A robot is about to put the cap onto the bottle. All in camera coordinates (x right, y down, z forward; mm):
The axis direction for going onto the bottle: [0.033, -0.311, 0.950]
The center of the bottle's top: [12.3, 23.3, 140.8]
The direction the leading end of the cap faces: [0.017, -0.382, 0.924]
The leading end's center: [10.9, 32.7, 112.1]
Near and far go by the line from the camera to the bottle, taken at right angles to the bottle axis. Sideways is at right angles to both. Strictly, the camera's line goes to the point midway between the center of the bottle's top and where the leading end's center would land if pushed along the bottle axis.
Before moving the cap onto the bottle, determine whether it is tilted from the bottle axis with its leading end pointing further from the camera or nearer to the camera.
Nearer
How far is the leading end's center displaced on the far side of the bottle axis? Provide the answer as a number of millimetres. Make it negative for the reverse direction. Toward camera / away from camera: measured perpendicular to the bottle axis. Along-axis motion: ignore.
0
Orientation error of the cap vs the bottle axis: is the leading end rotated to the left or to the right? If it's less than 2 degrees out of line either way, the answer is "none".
none
